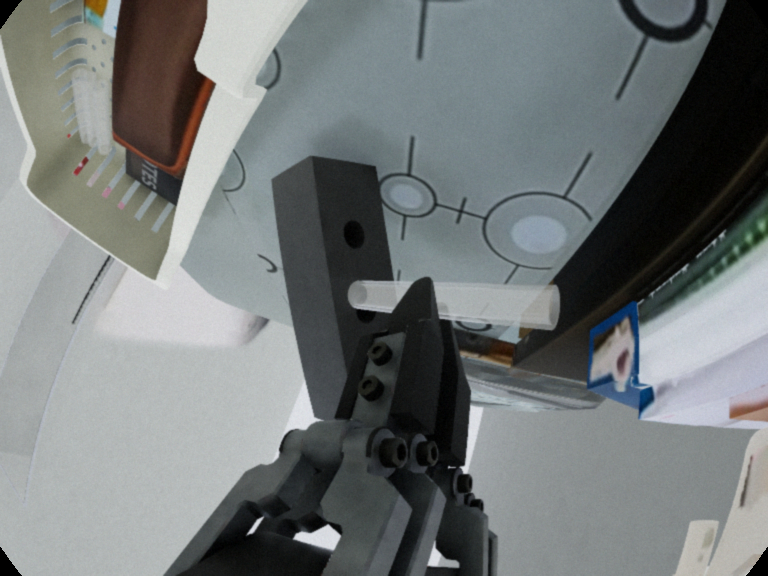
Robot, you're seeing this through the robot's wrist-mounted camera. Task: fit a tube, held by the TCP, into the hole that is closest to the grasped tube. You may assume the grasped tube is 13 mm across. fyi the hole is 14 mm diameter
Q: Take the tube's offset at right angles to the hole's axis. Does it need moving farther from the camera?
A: Yes.

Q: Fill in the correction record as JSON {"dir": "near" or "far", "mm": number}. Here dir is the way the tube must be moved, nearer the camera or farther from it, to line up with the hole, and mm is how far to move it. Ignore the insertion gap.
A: {"dir": "far", "mm": 6.4}

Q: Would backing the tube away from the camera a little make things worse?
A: No

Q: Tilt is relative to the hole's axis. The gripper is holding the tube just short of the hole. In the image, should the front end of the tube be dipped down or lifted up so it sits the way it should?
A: down

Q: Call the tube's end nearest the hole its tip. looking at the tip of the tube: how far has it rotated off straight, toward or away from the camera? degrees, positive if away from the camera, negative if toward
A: +7°

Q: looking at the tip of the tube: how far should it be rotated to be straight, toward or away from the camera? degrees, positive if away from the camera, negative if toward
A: -7°

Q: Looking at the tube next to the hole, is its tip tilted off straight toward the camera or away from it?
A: Its tip is tilted off away from the camera.

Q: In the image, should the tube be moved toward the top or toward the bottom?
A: Bottom

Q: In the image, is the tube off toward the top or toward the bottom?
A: Top
